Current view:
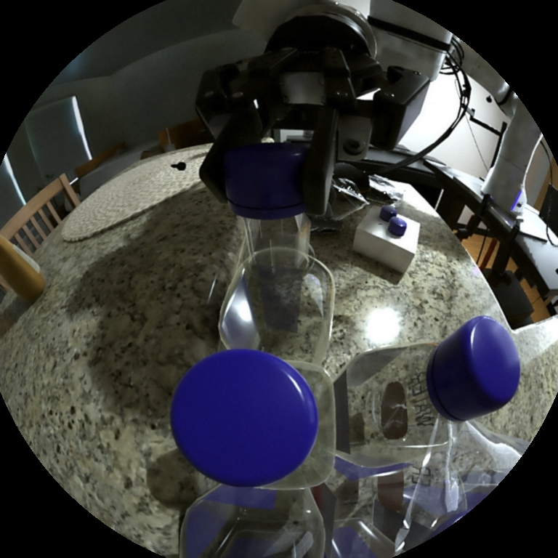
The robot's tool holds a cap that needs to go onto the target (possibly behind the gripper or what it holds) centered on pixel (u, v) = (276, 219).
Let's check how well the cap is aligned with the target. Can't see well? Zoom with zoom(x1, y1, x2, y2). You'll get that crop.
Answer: zoom(230, 120, 370, 260)
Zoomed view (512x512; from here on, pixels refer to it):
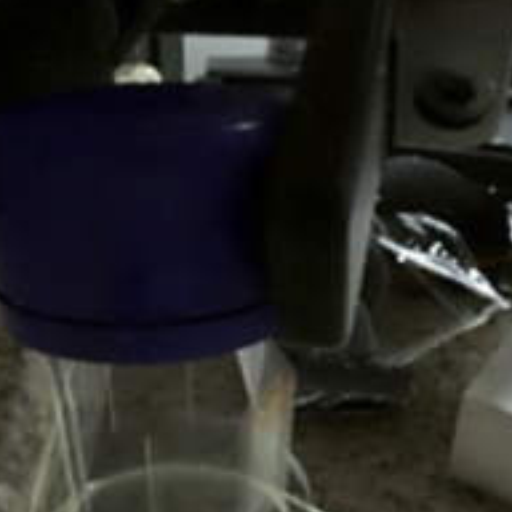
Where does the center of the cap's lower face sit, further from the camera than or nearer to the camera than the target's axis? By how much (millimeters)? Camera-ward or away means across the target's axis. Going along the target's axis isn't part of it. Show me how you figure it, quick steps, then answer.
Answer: Leading end at [147, 292], target at [169, 364]
Gap along the axis ≈ 7.1 mm
Pushed straight on, it lands at [151, 351]
Its miss has a component of 13.2 px further from the camera
Scale that way ≈ 4.96 px/mm
Offset = 13.2 / 4.96 = 2.7 mm
So: 2.7 mm further
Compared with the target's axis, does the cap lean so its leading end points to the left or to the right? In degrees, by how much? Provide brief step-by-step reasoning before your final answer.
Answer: Leading end at [147, 292]
20 mm back along its center line: [139, 98]
If it were straight, that would be at [136, 100]
The difference has a component of 3.5 px to the right
At about 11.38 px/mm, that's 3.5 / 11.38 = 0.3 mm
Its rear end leans asin(0.3 / 20) = 1° that way, so its leading end points to the left
So: 1 degree left
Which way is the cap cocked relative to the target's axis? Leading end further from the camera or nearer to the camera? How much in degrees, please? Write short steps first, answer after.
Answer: If it were straight, the cap would be seen about 63° from end-on
It's seen about 66° from end-on
Its rear end leans 66 - 63 = 3° further from the camera, so its leading end points nearer to the camera
So: 3 degrees nearer
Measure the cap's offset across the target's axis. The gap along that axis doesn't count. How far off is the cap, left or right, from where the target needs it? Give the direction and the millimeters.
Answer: 1.8 mm left
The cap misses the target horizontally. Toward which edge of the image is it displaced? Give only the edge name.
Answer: left
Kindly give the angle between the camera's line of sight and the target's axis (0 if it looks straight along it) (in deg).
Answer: 58
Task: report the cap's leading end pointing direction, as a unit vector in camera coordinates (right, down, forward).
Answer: [0.02, 0.70, 0.71]
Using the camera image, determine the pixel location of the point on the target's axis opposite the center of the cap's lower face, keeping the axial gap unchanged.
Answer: [166, 303]
